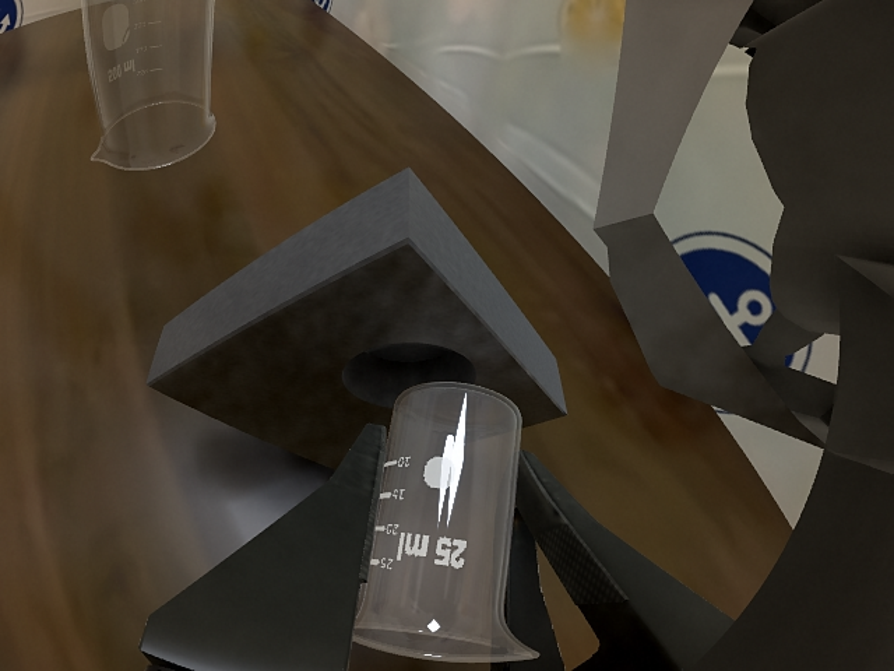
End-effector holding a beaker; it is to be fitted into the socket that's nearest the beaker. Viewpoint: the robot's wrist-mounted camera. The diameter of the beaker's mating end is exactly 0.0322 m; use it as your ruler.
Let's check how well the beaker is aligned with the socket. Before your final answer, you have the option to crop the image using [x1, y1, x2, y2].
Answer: [220, 181, 710, 671]
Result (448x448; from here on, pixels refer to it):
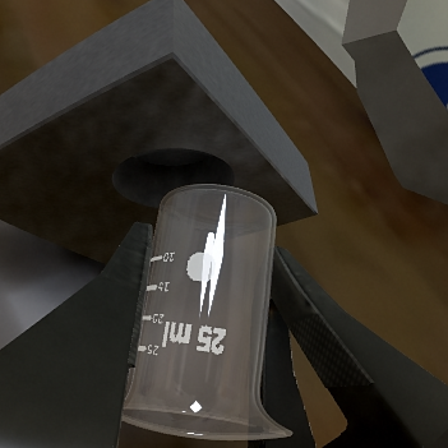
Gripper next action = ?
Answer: Swing the beaker's tail end 11° right and 4° towards the camera, pivoting on its leading end. Shift the beaker 1.23 cm left and 0.46 cm towards the camera. Then guide it straight in.
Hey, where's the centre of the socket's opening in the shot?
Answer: (173,182)
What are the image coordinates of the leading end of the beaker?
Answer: (219,204)
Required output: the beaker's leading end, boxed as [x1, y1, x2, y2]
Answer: [165, 179, 274, 224]
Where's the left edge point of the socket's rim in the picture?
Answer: (113,184)
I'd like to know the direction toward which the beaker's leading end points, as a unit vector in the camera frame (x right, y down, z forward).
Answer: [0.13, -0.85, 0.51]
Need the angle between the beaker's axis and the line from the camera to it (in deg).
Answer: 68
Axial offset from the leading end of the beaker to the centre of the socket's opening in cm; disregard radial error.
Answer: 0.52 cm
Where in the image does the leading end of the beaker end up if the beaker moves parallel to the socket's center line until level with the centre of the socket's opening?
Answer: (217,188)
